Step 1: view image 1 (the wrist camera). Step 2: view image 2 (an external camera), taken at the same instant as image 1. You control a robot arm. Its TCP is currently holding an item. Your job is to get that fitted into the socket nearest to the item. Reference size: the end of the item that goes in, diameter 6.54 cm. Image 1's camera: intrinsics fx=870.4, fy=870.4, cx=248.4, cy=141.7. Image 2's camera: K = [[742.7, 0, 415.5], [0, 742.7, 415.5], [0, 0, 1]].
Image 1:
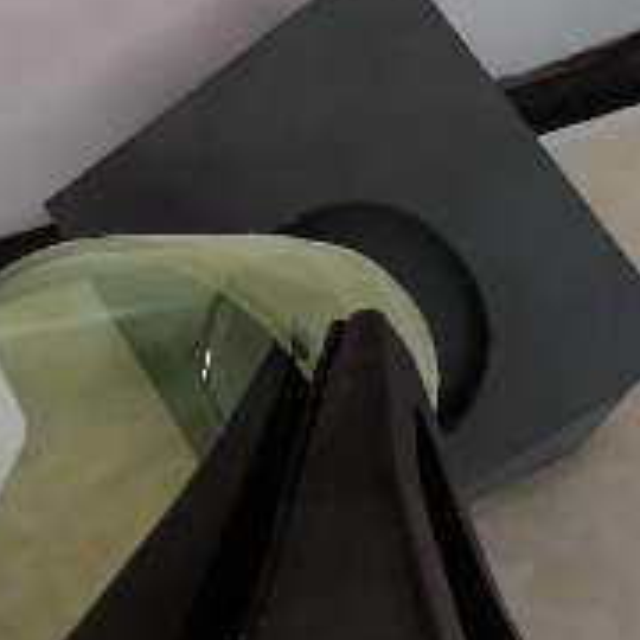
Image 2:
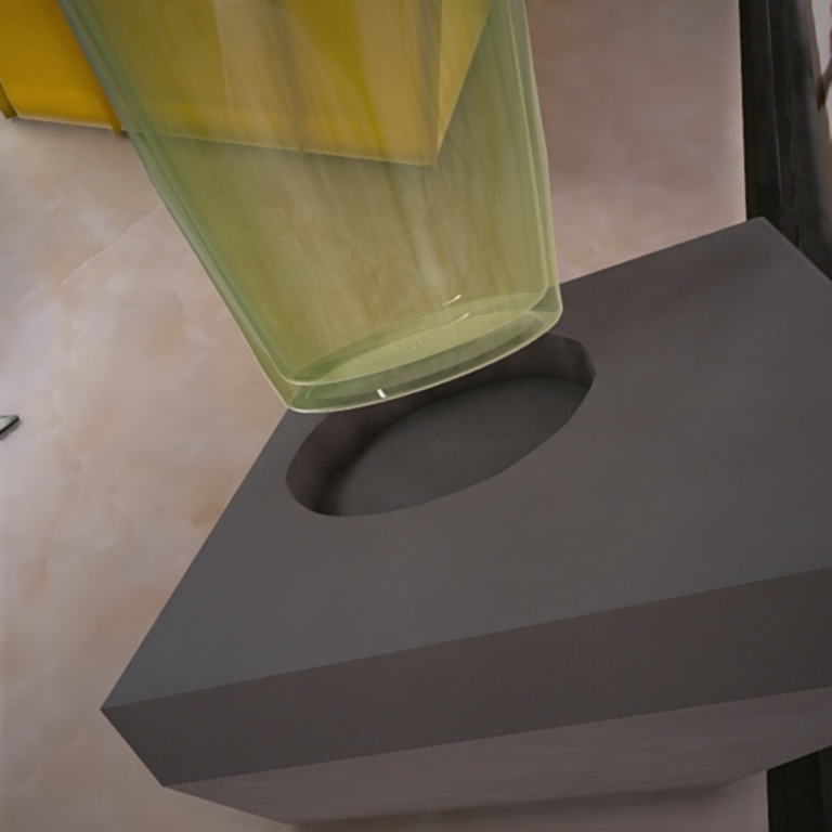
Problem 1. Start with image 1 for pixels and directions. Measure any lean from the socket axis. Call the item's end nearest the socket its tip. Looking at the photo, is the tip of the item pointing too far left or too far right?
It's pointing too far right.
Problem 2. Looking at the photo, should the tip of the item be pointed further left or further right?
It should be pointed further left.
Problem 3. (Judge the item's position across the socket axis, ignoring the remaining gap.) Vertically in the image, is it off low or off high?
Low
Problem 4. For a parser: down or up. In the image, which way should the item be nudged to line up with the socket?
up
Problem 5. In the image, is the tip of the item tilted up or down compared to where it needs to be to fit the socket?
up
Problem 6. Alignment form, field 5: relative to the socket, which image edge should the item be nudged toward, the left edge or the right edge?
Right edge
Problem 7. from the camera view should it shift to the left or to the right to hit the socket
to the right
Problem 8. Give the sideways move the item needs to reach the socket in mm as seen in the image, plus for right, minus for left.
+9 mm
